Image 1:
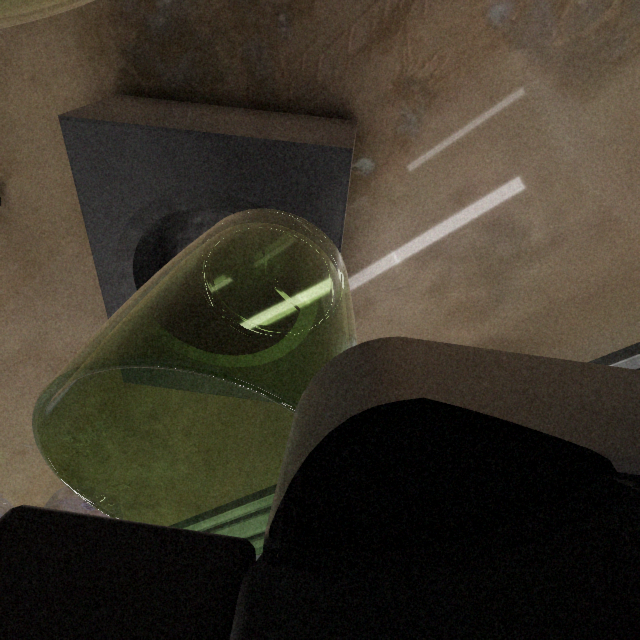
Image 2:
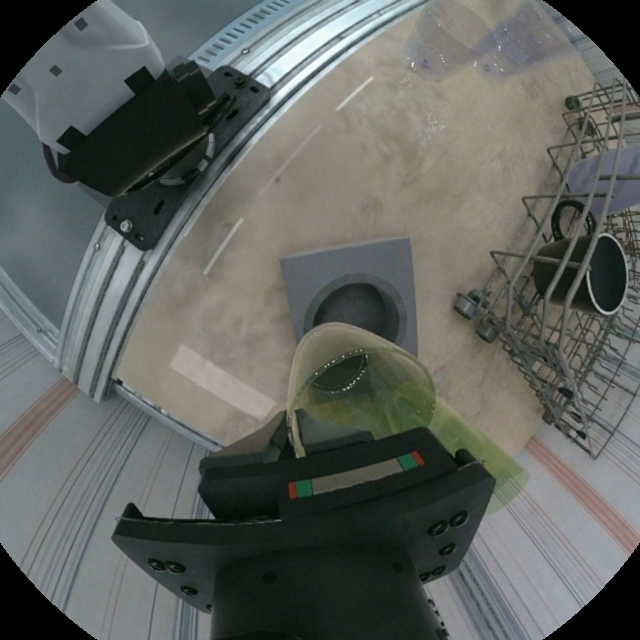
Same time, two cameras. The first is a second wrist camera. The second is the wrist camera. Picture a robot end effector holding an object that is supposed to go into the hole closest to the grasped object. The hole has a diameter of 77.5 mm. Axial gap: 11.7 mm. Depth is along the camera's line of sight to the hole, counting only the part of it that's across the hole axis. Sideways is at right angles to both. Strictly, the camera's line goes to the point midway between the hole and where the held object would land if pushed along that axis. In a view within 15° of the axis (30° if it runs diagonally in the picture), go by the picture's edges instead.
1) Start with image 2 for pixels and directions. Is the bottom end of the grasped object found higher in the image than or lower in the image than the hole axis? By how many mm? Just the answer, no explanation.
21 mm lower
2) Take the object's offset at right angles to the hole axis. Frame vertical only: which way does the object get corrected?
Toward the top
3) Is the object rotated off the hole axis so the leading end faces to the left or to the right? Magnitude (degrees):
1° left
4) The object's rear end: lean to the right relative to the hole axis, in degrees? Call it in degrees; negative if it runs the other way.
1
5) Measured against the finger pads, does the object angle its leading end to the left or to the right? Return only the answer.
left
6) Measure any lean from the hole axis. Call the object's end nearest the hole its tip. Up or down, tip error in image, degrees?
Down 3°
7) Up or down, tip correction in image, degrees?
Up 3°
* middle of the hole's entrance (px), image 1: (217, 289)
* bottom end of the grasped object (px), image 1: (273, 278)
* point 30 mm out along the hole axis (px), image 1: (195, 329)
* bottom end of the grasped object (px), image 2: (332, 358)
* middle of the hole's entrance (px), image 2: (358, 327)
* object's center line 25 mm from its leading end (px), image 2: (339, 370)
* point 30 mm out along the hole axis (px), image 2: (369, 340)
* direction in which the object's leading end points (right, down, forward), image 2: [-0.17, -0.23, 0.96]
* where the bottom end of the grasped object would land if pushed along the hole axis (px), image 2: (329, 352)
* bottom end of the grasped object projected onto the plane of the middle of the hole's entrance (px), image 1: (278, 264)
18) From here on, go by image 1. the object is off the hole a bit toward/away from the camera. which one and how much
toward, 26 mm
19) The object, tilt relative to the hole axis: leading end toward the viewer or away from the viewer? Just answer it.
toward
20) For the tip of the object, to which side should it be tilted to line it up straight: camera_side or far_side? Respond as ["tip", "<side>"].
["tip", "far_side"]
